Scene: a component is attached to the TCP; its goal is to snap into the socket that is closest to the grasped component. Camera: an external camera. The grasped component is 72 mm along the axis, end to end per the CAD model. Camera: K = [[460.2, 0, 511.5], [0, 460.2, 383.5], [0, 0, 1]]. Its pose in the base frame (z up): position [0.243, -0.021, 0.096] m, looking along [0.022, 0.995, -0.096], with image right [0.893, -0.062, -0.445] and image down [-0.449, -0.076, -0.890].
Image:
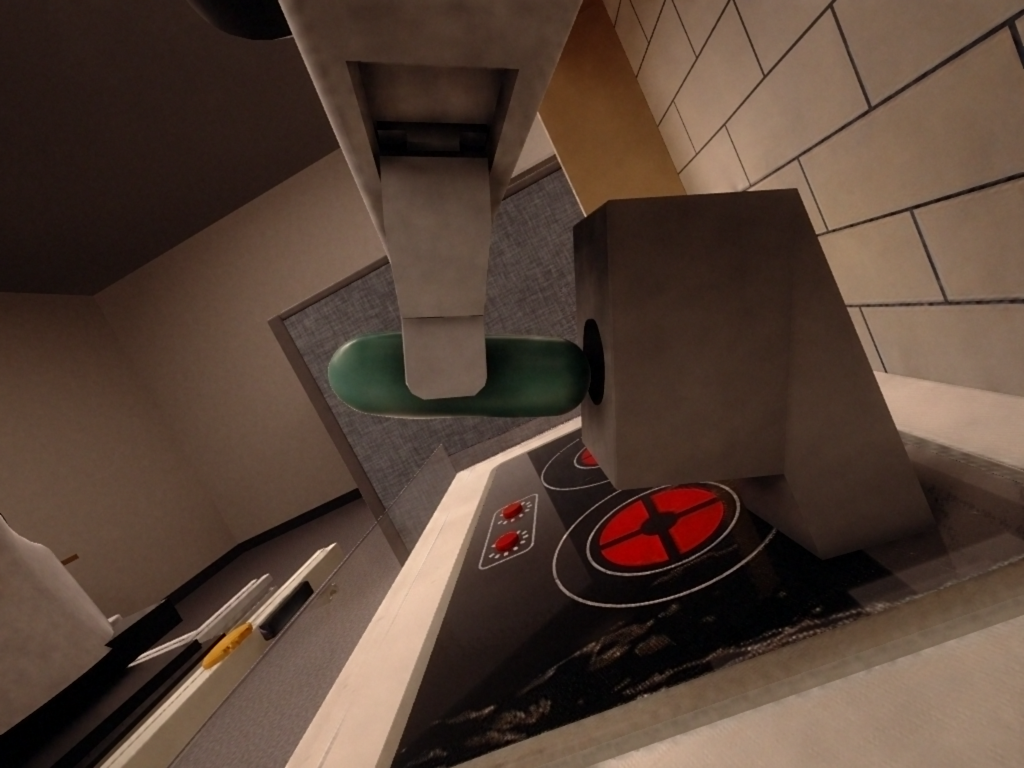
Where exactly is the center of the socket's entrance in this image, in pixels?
[593, 360]
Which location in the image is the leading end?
[588, 376]
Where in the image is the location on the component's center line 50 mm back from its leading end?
[413, 374]
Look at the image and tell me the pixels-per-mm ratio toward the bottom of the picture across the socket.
3.5
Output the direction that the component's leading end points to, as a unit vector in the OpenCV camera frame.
[0.99, 0.01, 0.16]
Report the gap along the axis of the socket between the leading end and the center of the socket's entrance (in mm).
1.1 mm
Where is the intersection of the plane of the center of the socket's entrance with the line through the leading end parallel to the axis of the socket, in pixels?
[592, 376]
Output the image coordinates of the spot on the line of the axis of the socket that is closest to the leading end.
[589, 360]
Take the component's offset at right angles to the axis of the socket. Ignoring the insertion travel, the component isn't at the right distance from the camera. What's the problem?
It's too far from the camera.
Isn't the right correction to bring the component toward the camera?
Yes
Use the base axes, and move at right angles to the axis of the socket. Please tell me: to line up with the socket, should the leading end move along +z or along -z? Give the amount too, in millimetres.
+z, 4.2 mm
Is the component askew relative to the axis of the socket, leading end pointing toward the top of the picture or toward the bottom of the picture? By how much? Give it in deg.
down, 5°
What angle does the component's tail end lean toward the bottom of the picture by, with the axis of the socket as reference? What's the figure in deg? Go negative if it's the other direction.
-5
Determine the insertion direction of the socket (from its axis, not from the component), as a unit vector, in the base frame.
[0.93, 0.00, -0.37]
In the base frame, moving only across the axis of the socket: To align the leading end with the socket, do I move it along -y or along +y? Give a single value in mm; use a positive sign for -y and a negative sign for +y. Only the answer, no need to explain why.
1.9
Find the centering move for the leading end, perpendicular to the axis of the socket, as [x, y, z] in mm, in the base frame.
[1.7, -1.9, 4.2]
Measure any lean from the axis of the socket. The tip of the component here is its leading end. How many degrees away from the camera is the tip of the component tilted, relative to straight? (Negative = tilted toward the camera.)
6°
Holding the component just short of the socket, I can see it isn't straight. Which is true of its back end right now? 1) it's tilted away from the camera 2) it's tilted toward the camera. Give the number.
2
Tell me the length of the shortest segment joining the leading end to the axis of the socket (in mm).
4.9 mm
